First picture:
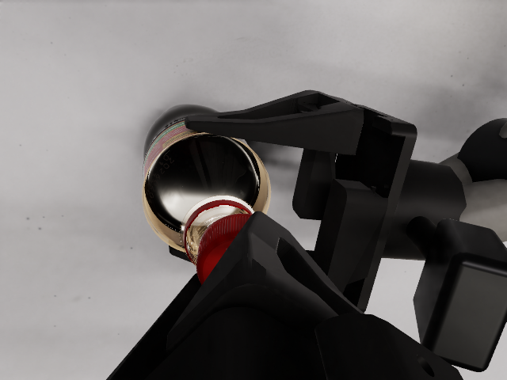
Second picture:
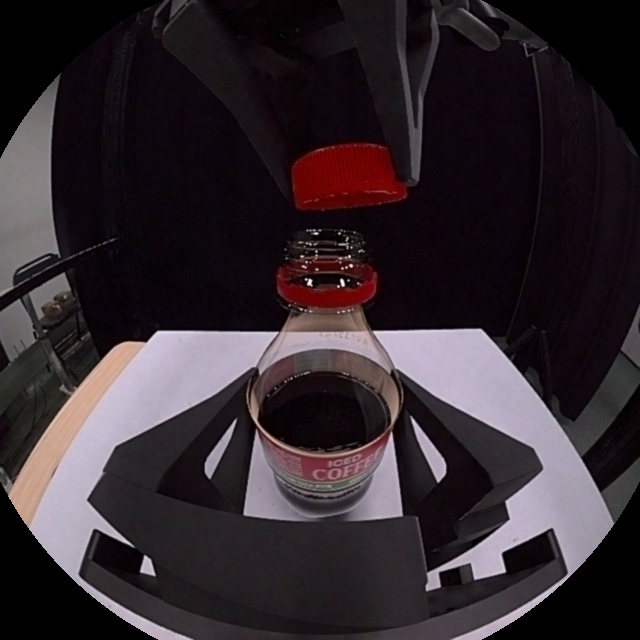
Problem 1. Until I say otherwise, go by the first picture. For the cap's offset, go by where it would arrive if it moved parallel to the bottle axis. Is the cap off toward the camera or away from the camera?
toward the camera
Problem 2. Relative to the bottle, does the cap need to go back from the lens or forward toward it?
Back from the lens, 4.5 mm.
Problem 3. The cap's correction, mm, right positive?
-5.2 mm
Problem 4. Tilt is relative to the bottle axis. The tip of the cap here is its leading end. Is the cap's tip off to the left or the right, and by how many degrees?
The right, 12°
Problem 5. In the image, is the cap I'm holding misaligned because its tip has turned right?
Yes
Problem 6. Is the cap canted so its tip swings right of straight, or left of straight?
Right
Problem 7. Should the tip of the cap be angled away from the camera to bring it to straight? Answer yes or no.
yes
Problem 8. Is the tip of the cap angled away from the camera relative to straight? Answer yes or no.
no
